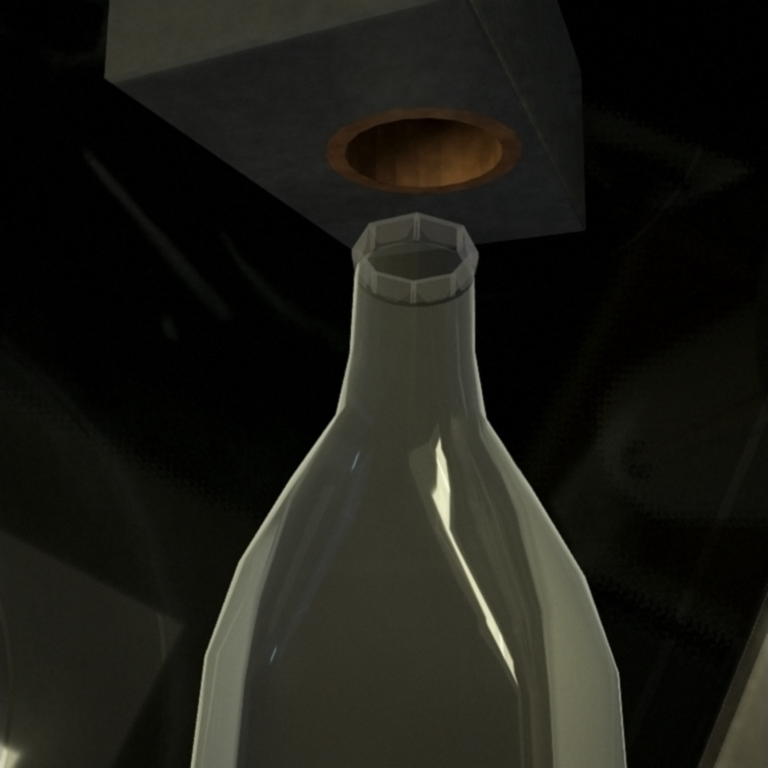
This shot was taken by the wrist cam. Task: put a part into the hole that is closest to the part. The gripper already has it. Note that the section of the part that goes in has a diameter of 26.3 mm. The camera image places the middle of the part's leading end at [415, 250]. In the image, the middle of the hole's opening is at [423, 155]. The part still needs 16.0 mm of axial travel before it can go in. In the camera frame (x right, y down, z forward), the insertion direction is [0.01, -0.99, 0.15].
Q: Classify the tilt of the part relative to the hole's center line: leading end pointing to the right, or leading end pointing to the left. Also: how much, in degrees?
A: right, 1°
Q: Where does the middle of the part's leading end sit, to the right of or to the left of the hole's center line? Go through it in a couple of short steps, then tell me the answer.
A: Leading end at [415, 250], hole at [423, 155]
Gap along the axis ≈ 16.0 mm
Pushed straight in, it lands at [415, 176]
Its miss has a component of 8.0 px to the left
Scale that way ≈ 4.98 px/mm
Offset = 8.0 / 4.98 = 1.6 mm
Final answer: left
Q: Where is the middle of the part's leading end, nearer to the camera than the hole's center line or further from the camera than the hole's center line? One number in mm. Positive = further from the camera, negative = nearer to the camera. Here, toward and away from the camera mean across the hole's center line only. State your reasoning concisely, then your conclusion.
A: Leading end at [415, 250], hole at [423, 155]
Gap along the axis ≈ 16.0 mm
Pushed straight in, it lands at [415, 176]
Its miss has a component of 20.4 px further from the camera
Scale that way ≈ 2.1 px/mm
Offset = 20.4 / 2.1 = 9.7 mm
Final answer: 9.7
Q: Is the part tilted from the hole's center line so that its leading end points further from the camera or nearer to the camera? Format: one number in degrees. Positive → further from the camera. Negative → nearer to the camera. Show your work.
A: If it were straight, the part would be seen about 72° from end-on
It's seen about 56° from end-on
Its back end leans 72 - 56 = 16° nearer to the camera, so its leading end points further from the camera
Final answer: 16
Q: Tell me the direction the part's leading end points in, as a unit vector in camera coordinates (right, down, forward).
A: [0.04, -0.91, 0.42]
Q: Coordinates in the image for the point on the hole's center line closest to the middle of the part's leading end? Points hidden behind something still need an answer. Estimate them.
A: [423, 234]
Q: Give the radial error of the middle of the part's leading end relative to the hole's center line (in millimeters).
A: 9.8 mm
